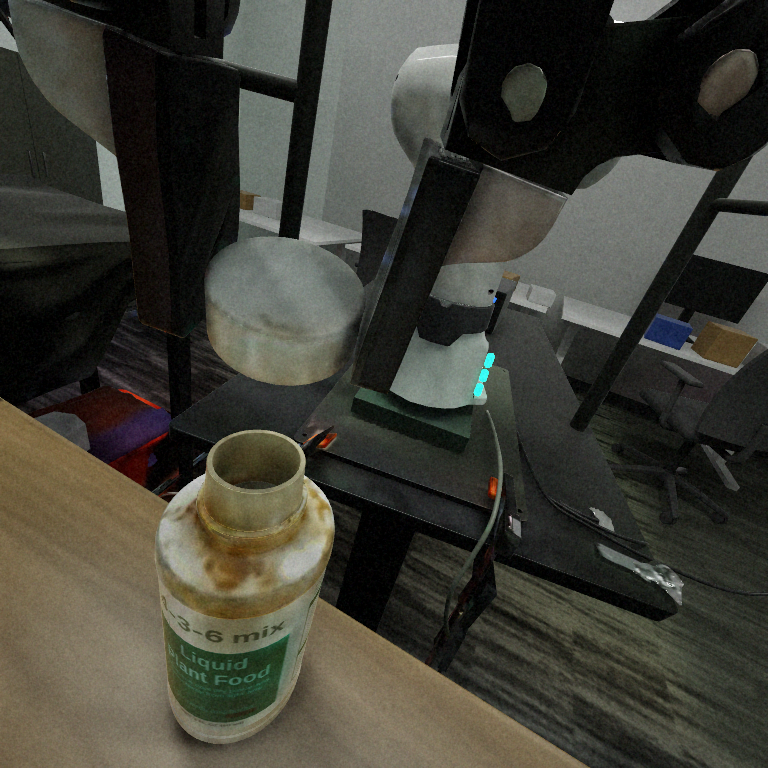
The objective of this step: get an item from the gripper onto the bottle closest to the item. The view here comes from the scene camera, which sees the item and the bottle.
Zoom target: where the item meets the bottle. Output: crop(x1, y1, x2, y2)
crop(20, 170, 420, 570)
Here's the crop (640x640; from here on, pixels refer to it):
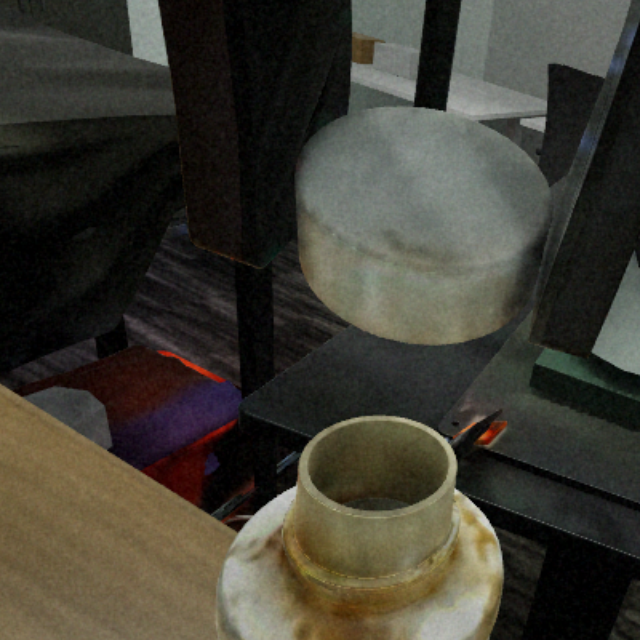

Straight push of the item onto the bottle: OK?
No. Swing the item's tail end 22.3° away from the viewer, pivoting on its leading end. Move the item 3 mm to the left. Then push it straight on.

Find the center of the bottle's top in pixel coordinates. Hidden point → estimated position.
(381, 460)

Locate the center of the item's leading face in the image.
(424, 255)

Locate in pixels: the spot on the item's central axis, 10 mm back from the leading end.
(432, 188)

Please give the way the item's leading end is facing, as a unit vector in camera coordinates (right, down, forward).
[-0.28, 0.60, 0.75]

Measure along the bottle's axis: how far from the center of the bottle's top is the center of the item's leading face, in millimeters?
32 mm

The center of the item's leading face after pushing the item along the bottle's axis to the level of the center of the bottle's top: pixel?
(402, 461)

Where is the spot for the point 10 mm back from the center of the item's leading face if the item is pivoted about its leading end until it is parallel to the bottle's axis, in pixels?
(433, 171)
